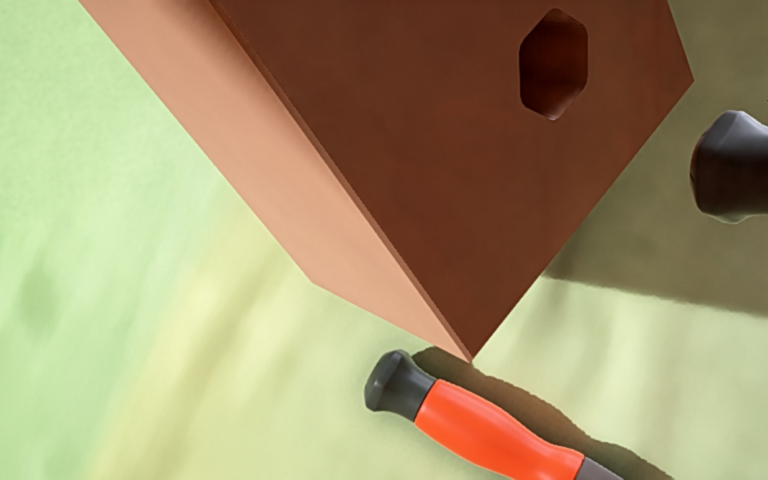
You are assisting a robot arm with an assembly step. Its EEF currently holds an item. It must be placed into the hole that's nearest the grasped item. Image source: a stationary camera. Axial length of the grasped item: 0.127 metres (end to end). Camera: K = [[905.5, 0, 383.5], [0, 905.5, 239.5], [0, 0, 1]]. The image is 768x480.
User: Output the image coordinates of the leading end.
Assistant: (708, 164)
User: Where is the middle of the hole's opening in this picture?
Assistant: (554, 65)
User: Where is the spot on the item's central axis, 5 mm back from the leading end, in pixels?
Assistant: (739, 169)
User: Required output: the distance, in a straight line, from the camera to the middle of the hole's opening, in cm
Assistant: 16.0 cm
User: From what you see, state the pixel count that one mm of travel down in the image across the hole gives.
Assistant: 6.0
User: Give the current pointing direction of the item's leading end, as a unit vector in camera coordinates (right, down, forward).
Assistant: [-0.66, -0.19, 0.73]
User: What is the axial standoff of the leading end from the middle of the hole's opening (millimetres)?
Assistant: 29 mm
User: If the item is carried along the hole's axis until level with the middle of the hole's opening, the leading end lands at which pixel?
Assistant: (564, 133)
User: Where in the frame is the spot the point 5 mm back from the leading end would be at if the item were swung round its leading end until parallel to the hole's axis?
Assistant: (738, 171)
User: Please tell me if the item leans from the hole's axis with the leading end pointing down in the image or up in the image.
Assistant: down
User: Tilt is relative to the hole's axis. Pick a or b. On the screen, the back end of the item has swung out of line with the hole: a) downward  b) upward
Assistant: b
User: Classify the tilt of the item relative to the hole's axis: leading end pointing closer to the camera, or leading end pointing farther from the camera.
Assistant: closer
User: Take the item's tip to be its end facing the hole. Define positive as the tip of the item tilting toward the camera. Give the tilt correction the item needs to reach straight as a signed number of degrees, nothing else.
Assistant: -2
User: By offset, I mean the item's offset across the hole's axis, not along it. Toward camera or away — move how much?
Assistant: 6 mm toward the camera.
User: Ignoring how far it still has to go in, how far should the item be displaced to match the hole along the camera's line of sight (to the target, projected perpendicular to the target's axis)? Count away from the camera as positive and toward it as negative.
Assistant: -6 mm
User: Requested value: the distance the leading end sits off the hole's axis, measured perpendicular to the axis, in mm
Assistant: 13 mm
